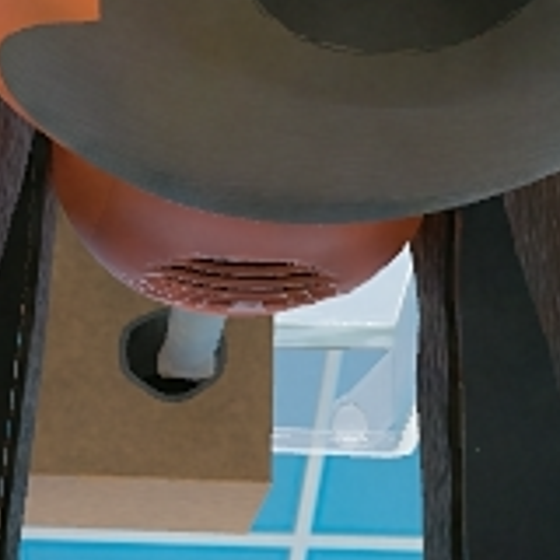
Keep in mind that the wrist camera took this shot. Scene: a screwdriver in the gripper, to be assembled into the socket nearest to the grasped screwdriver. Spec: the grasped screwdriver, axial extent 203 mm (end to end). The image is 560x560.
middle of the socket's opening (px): (172, 351)
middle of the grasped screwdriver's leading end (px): (183, 374)
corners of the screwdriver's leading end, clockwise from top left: (160, 368), (207, 371), (206, 380), (160, 378)
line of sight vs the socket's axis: 12 degrees
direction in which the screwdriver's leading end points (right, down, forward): [0.00, 0.21, 0.98]
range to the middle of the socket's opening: 23.0 cm
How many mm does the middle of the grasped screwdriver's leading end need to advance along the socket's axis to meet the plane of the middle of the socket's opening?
Unclear from nearly end-on: probably 0 to 20 mm. A look from the side would settle it.
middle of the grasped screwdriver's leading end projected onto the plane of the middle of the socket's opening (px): (183, 376)
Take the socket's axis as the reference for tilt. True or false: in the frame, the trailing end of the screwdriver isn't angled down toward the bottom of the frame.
False
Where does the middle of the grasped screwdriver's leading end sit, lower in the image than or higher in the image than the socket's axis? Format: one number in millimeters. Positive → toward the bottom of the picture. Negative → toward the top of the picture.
2.8
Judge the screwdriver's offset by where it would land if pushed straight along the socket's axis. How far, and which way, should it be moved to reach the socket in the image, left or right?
1.2 mm left
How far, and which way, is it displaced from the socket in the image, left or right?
1.2 mm right
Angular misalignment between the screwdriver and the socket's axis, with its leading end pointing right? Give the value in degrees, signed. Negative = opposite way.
0
